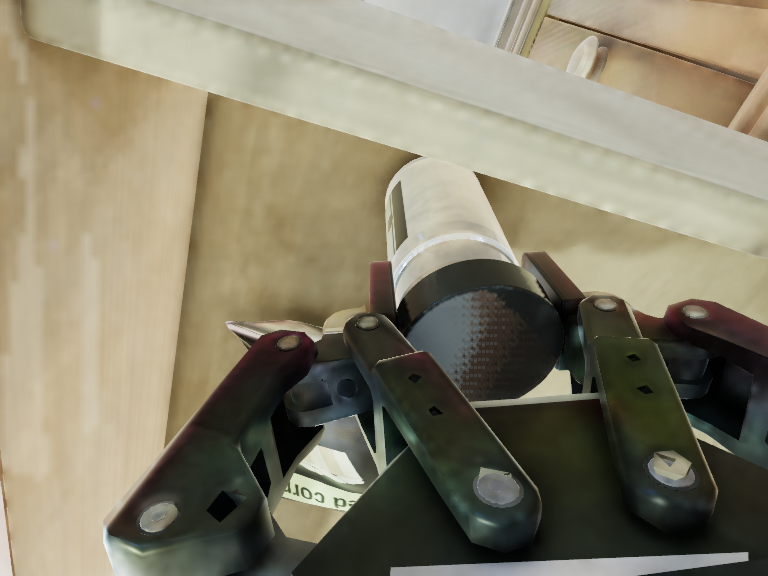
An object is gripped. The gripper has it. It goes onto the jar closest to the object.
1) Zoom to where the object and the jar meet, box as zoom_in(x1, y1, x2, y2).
zoom_in(300, 200, 580, 480)
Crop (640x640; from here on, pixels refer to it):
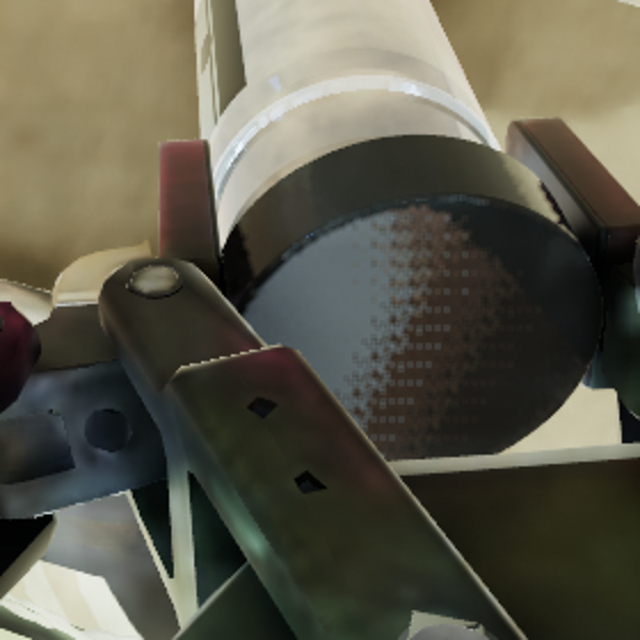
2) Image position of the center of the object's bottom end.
(389, 286)
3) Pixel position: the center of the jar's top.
(371, 268)
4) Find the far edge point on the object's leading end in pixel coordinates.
(417, 408)
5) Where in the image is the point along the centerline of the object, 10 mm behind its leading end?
(408, 340)
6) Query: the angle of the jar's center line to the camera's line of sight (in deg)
36°
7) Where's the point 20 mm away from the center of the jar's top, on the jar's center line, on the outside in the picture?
(395, 368)
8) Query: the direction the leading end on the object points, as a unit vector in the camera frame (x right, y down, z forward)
[-0.09, -0.58, 0.81]
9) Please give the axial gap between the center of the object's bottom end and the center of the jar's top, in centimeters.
0.77 cm
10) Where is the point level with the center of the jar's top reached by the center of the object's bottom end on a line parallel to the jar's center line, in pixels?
(380, 250)
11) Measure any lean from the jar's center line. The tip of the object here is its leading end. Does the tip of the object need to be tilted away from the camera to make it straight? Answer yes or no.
yes
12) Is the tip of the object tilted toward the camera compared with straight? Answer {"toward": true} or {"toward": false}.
{"toward": true}
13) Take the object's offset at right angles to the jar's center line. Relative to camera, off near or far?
Near
